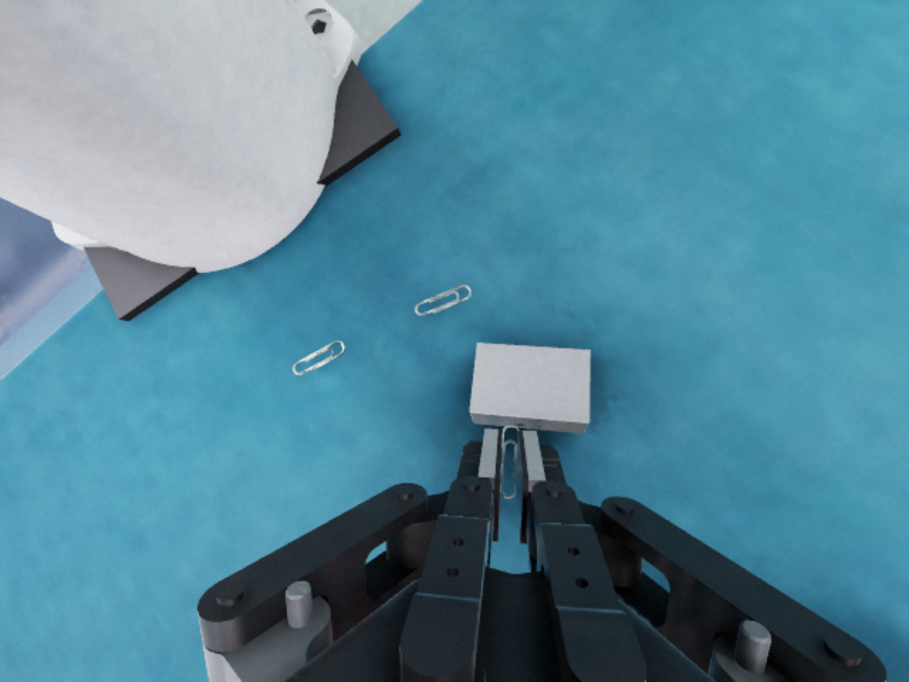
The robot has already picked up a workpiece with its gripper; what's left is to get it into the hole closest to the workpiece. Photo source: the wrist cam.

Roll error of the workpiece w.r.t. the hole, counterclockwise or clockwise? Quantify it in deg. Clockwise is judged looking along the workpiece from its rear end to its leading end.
Unclear from this view: probably between 30 deg clockwise and 5 deg counterclockwise. A closer look or another angle would help.
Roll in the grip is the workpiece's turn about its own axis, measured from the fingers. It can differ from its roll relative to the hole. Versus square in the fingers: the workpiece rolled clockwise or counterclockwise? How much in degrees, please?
Hard to tell from this view: somewhere between 10 deg clockwise and 26 deg counterclockwise. I'd look again from closer, or from another side.
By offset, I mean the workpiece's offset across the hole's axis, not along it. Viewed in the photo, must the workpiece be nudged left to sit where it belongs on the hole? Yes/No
No
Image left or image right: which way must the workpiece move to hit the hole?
Image right
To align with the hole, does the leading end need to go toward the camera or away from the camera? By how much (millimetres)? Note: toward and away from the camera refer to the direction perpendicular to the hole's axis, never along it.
Can't tell exactly from this view: somewhere between 1 mm away and 12 mm away. I'd look again from closer, or from another side.
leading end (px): (511, 424)
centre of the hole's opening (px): (527, 425)
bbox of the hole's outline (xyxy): [515, 423, 540, 427]
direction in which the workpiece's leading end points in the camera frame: [0.11, -0.94, 0.33]
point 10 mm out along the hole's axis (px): (526, 450)
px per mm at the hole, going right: 2.5
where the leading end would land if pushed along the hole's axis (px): (512, 421)
